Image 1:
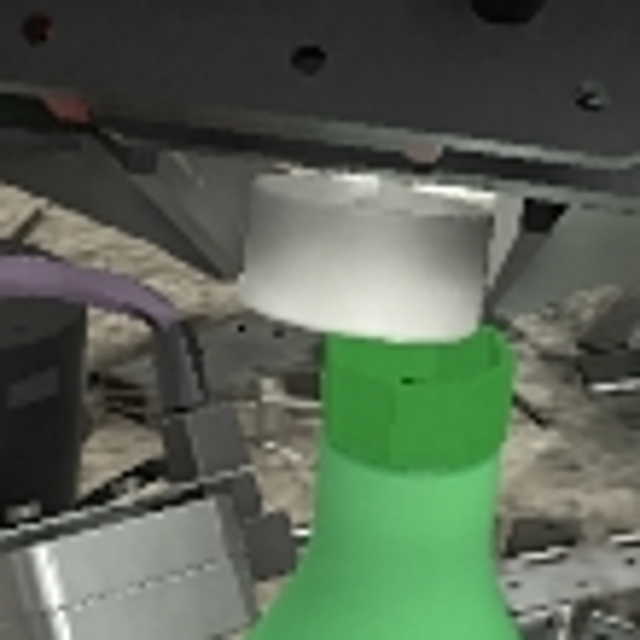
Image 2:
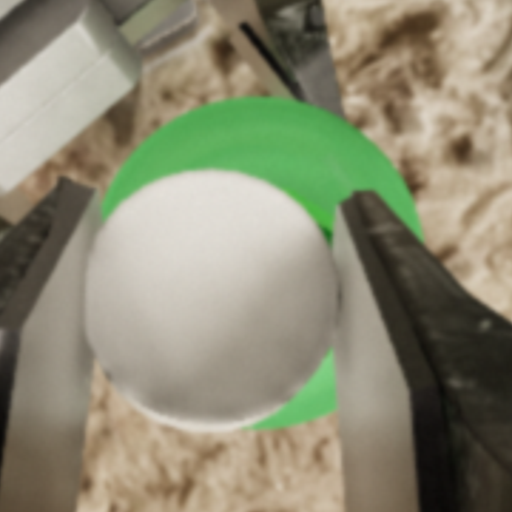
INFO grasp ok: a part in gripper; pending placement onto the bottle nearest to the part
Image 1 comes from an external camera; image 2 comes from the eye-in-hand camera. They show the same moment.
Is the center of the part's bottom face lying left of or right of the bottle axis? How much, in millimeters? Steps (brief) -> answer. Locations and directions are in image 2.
Leading end at (207, 314), bottle at (271, 281)
Gap along the axis ≈ 5.1 mm
Pushed straight on, it lands at (208, 312)
Its miss has a component of 62.5 px left
Scale that way ≈ 7.72 px/mm
Offset = 62.5 / 7.72 = 8.1 mm
=> 8.1 mm left

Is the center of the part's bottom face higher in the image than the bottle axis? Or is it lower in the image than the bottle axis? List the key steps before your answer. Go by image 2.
Leading end at (207, 314), bottle at (271, 281)
Gap along the axis ≈ 5.1 mm
Pushed straight on, it lands at (208, 312)
Its miss has a component of 30.9 px down in the image
Scale that way ≈ 7.65 px/mm
Offset = 30.9 / 7.65 = 4.0 mm
=> lower

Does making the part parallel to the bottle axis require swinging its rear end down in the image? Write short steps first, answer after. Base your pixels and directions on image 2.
Leading end at (207, 314)
10 mm back along its center line: (209, 300)
If it were straight, that would be at (205, 320)
The difference has a component of 19.4 px up in the image
At about 8.45 px/mm, that's 19.4 / 8.45 = 2.3 mm
Its rear end leans asin(2.3 / 10) = 13° that way, so its leading end points down in the image
=> yes

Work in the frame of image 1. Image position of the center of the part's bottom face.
(356, 314)

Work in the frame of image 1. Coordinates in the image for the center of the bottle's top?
(420, 345)

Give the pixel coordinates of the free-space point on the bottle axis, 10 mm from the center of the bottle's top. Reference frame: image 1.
(427, 272)

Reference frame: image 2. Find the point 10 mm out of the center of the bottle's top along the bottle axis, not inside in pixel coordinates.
(273, 284)

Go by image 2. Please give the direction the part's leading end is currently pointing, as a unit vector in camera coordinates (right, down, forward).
[-0.02, 0.39, 0.92]

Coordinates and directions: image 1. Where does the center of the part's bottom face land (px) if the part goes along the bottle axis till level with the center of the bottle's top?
(353, 352)
